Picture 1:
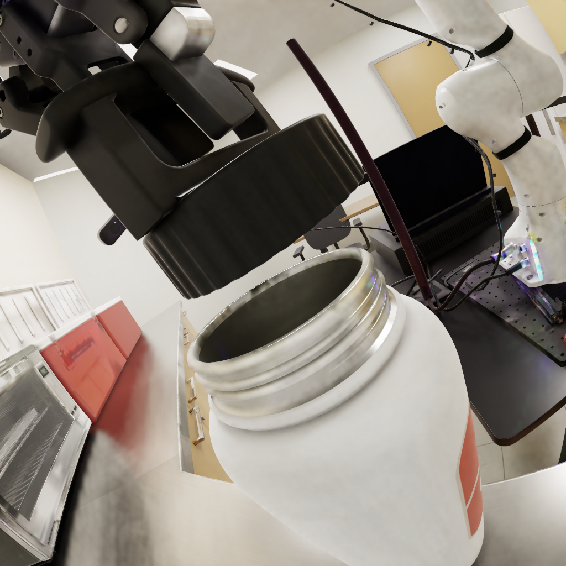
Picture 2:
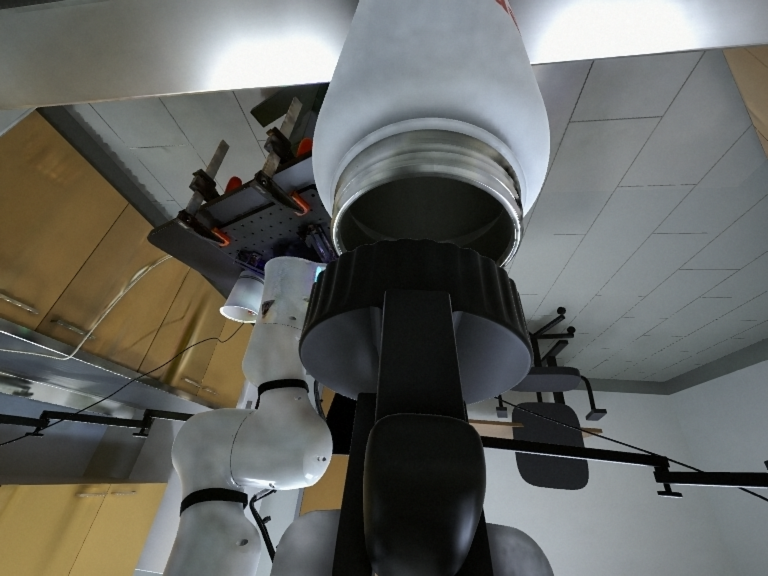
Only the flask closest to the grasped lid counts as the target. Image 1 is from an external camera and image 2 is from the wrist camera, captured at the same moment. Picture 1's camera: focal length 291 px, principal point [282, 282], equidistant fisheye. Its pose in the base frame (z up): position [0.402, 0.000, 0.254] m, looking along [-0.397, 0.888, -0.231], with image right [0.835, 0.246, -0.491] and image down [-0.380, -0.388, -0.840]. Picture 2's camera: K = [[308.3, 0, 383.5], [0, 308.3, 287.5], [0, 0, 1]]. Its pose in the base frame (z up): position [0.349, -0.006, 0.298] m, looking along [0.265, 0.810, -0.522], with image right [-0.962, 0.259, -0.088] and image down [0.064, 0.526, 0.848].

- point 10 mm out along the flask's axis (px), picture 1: [255, 270]
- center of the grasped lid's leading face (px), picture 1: [270, 230]
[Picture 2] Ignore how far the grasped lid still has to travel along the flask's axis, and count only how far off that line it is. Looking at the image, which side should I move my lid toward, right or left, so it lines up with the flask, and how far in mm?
Right, 2.9 mm
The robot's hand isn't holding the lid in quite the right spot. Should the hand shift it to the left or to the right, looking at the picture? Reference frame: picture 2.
It should shift it to the right.
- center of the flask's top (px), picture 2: [422, 248]
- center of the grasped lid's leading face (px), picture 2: [411, 311]
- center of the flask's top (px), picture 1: [272, 298]
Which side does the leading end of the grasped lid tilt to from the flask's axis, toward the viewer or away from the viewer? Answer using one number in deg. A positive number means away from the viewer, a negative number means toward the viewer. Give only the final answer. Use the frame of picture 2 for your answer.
8
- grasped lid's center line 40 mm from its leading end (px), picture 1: [198, 129]
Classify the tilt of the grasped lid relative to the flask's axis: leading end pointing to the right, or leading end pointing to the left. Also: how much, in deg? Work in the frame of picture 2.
left, 1°
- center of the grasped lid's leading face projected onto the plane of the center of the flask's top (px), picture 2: [413, 270]
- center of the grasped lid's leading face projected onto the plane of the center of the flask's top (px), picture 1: [296, 276]
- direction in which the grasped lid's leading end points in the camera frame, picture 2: [0.09, -0.76, 0.64]
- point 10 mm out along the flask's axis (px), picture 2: [422, 272]
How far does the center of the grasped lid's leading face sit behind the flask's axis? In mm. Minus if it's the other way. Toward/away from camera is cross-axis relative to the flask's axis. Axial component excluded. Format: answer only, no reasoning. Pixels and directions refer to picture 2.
13.4
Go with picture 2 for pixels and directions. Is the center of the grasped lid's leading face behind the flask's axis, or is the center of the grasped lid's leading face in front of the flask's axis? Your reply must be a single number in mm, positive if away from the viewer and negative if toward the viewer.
13.4
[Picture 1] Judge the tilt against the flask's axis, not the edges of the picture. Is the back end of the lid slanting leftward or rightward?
It slants leftward.
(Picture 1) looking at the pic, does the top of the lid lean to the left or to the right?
left
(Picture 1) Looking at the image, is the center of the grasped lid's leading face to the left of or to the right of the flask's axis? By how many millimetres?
right, 10.1 mm
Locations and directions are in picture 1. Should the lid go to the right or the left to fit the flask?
It should go to the left.
